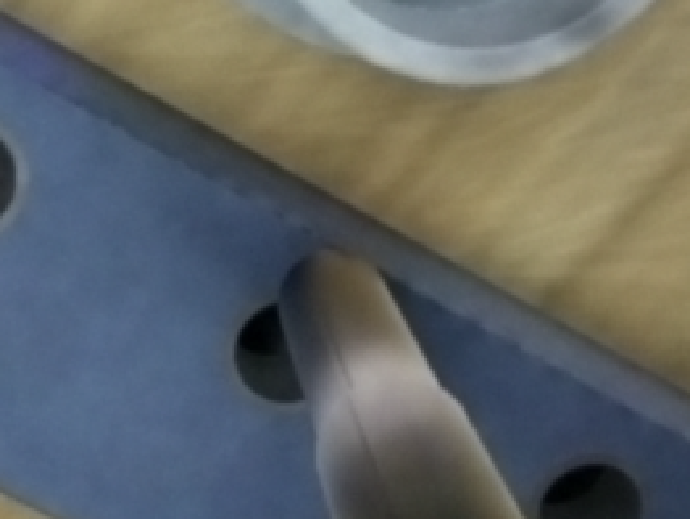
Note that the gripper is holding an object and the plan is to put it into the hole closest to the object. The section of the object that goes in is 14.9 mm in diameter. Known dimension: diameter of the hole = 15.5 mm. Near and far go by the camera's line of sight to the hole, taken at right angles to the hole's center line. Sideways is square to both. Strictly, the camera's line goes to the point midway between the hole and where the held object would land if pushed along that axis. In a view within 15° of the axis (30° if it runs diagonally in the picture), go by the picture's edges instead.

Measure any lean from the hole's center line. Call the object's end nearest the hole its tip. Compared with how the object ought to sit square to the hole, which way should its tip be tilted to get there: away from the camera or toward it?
Toward it
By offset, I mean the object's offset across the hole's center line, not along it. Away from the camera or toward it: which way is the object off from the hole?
toward
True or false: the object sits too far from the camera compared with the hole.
False
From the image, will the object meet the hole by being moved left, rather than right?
Yes
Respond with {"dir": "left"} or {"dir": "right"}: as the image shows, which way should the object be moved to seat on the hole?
{"dir": "left"}
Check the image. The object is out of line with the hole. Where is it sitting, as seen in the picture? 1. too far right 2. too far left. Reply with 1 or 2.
1
